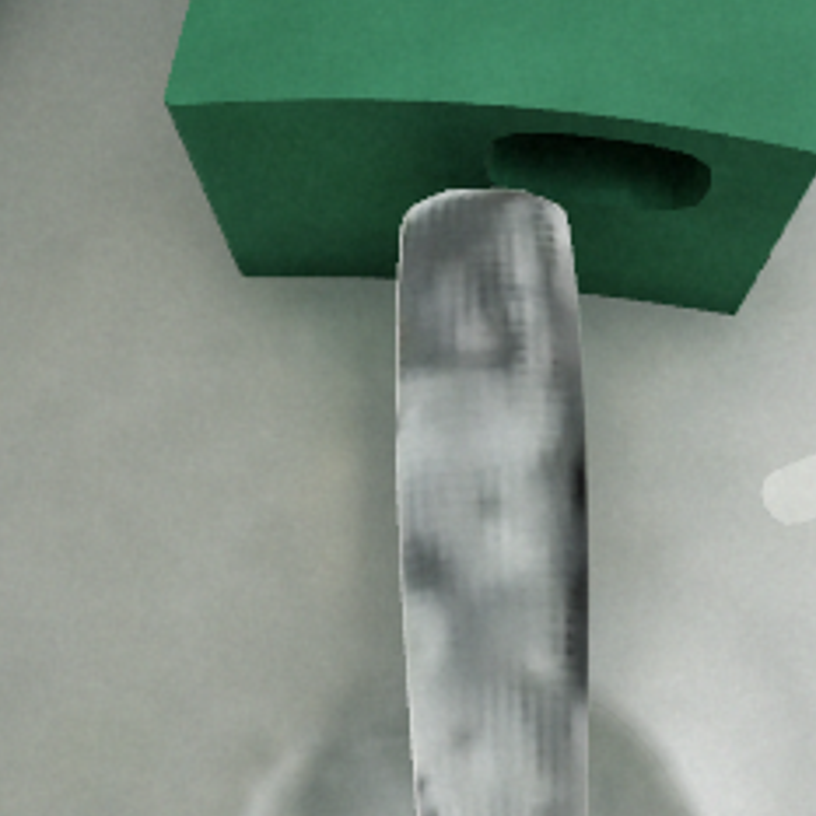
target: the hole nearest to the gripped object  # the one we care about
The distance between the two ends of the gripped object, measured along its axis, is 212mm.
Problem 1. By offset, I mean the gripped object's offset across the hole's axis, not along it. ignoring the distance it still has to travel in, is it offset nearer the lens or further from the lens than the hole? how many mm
further from the lens, 2.6 mm
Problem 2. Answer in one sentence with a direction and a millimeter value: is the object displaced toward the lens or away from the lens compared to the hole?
It is displaced 2.6 mm away from the lens.
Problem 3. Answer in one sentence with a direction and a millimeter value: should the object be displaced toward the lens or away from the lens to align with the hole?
It should be displaced 2.6 mm toward the lens.
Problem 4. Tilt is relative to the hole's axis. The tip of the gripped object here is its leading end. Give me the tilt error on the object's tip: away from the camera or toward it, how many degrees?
Away from the camera, 4°
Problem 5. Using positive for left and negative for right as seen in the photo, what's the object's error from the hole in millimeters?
+10.2 mm
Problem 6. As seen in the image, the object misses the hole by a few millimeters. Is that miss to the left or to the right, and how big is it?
To the left, 10.2 mm
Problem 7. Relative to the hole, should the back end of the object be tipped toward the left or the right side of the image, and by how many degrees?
Toward the left side, 6 degrees
